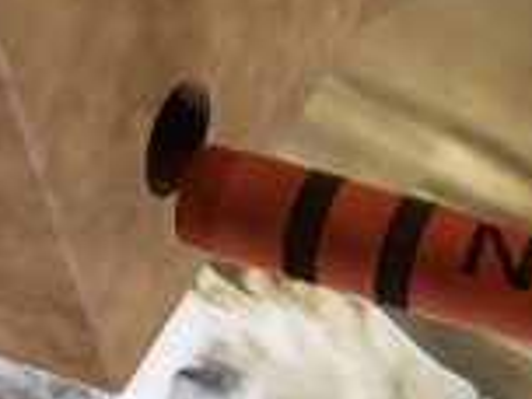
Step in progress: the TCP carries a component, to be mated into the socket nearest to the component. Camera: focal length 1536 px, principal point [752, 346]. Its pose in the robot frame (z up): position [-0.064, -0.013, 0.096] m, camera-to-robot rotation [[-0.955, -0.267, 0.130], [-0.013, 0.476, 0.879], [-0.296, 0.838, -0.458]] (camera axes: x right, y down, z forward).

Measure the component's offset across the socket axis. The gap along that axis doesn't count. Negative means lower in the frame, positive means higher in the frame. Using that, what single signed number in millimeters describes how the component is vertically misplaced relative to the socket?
-3 mm

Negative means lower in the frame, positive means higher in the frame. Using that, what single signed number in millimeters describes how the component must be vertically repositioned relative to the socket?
+3 mm

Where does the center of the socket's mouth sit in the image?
[178, 137]

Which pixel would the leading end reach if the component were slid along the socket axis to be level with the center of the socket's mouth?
[138, 174]

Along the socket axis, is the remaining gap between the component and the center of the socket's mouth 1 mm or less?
No

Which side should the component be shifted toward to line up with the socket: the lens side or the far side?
the far side

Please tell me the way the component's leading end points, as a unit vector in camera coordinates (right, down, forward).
[-0.96, -0.27, -0.04]

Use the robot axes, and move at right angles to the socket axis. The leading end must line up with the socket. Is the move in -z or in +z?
-z

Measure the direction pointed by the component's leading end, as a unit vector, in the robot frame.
[0.99, -0.15, 0.08]

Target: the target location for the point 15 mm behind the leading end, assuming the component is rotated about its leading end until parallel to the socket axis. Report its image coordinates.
[395, 262]

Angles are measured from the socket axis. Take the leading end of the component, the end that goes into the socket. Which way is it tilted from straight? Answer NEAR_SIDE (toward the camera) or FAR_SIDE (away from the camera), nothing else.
NEAR_SIDE

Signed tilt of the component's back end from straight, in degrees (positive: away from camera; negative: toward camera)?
+3.3°

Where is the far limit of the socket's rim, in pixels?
[203, 147]

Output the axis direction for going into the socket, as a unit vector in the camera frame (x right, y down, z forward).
[-0.95, -0.32, 0.02]

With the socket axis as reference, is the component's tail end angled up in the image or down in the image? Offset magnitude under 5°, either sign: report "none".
none

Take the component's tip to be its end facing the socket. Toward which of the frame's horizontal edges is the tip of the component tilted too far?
Toward the bottom edge

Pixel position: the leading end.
[193, 193]

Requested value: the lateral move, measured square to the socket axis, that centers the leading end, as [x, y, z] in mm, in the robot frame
[0.3, 2.3, -5.0]

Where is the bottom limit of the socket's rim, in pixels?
[158, 198]
